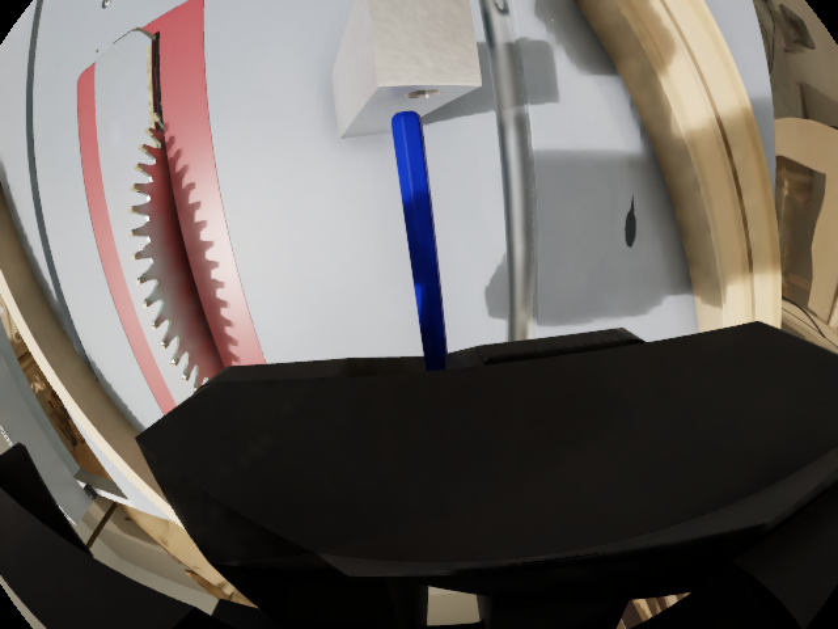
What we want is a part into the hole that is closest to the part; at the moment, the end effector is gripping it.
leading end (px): (405, 111)
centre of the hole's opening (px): (423, 94)
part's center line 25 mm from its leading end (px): (419, 224)
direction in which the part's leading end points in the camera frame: [-0.12, -0.87, -0.48]
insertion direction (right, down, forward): [-0.11, -0.91, -0.40]
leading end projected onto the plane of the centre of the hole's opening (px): (403, 96)

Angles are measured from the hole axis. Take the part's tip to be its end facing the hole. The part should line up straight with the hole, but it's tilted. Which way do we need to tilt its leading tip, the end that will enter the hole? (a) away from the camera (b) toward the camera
a

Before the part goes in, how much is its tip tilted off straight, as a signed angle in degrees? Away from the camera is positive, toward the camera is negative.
-5°

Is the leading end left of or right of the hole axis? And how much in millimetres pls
4.2 mm left

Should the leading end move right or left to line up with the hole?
right

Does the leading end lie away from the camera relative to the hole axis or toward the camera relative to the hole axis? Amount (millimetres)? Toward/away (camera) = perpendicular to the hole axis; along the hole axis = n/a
0.1 mm toward
